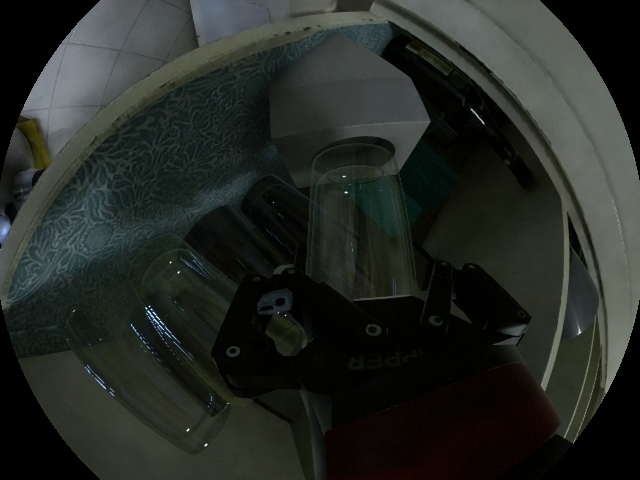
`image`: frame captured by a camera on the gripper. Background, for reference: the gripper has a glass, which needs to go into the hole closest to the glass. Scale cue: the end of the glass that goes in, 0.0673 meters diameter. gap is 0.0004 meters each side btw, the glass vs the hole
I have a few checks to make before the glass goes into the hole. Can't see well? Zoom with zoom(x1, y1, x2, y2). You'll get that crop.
zoom(230, 50, 520, 340)
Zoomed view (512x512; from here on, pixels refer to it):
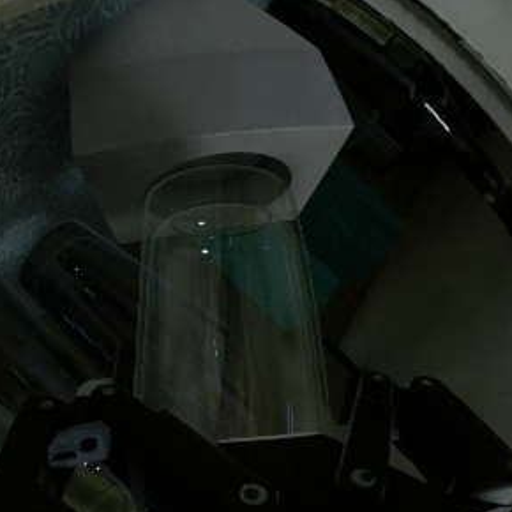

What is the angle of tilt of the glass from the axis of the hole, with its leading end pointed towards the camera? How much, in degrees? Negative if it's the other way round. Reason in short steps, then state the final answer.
If it were straight, the glass would be seen about 65° from end-on
It's seen about 66° from end-on
Its rear end leans 66 - 65 = 1° away from the camera, so its leading end points towards the camera
Final answer: 1

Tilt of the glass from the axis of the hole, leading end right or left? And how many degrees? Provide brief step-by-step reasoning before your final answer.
Leading end at (218, 195)
50 mm back along its center line: (226, 309)
If it were straight, that would be at (240, 307)
The difference has a component of 14.2 px left
At about 2.47 px/mm, that's 14.2 / 2.47 = 5.7 mm
Its rear end leans asin(5.7 / 50) = 7° that way, so its leading end points right
Final answer: right, 7°

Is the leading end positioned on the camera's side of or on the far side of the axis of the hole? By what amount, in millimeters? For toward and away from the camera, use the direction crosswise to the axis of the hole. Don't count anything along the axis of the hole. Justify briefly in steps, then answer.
Leading end at (218, 195), hole at (218, 192)
Gap along the axis ≈ 3.8 mm
Pushed straight in, it lands at (216, 187)
Its miss has a component of 5.6 px towards the camera
Scale that way ≈ 0.98 px/mm
Offset = 5.6 / 0.98 = 5.7 mm
Final answer: camera's side, 5.7 mm

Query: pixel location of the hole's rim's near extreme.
(209, 155)

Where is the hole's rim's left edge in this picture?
(145, 208)

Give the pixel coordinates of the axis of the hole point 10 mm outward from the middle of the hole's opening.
(222, 212)

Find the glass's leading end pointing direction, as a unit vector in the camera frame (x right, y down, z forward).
[-0.04, -1.00, 0.07]
